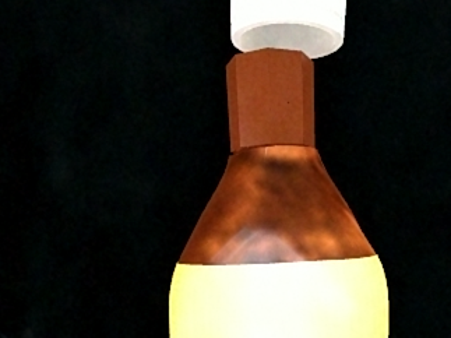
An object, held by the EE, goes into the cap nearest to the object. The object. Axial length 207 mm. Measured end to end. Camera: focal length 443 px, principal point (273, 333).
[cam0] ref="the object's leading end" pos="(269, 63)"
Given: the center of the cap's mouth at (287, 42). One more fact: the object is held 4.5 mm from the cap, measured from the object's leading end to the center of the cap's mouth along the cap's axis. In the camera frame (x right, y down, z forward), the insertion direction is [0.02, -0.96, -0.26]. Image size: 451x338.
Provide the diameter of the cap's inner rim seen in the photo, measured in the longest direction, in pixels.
95
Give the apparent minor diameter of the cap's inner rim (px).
35
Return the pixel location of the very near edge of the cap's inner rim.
(288, 22)
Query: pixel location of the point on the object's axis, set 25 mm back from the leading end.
(273, 163)
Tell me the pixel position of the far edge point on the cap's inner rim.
(285, 58)
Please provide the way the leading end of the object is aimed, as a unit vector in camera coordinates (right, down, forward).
[-0.04, -0.97, -0.25]
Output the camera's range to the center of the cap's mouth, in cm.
13.8 cm
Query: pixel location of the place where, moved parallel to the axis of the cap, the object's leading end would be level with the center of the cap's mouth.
(269, 44)
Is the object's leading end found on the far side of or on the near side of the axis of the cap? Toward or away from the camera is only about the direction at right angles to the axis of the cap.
Far side
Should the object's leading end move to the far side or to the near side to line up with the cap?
Near side
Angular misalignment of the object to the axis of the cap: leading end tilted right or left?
Left
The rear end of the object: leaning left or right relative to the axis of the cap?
Right
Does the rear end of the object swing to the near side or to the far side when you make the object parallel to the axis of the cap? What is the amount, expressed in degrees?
1.1° to the far side
